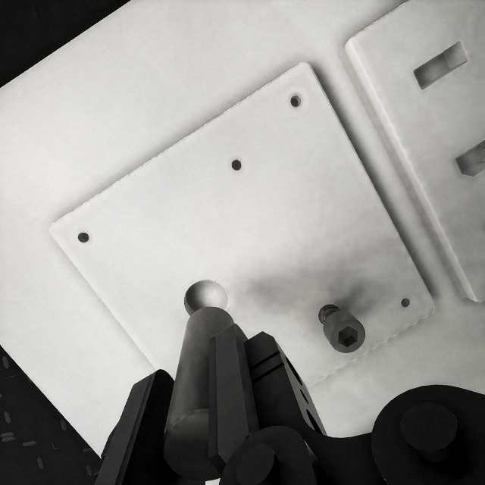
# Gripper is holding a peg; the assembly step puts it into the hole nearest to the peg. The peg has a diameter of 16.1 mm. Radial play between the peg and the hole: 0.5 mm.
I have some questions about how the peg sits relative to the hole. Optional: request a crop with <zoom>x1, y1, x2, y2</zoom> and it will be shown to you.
<zoom>100, 220, 350, 470</zoom>
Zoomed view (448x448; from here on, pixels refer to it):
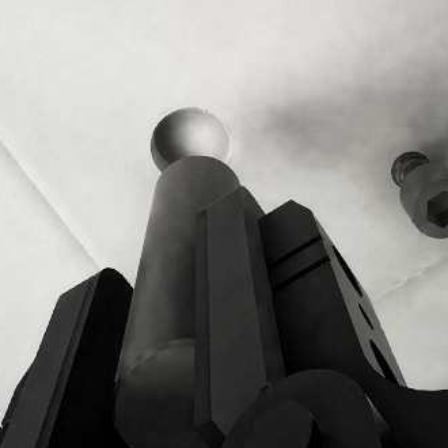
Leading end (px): (198, 195)
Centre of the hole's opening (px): (191, 146)
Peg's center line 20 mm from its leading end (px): (195, 255)
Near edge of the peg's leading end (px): (200, 154)
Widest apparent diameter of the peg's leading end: 88 px
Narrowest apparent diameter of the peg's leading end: 80 px
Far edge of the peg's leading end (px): (196, 235)
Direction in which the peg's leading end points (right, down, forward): [-0.07, -0.21, 0.98]
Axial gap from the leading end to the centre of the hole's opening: 20.5 mm
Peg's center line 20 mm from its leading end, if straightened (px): (196, 253)
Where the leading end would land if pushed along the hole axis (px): (199, 153)
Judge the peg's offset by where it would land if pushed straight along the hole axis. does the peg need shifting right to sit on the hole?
no
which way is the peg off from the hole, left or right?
right
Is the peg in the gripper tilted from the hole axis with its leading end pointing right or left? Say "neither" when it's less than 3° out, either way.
neither
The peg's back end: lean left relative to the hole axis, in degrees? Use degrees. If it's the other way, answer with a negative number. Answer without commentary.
0.5
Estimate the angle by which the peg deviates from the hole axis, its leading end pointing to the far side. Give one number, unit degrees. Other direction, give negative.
-0.9
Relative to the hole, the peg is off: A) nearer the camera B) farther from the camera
B
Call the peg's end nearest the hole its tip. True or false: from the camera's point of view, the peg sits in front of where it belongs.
False
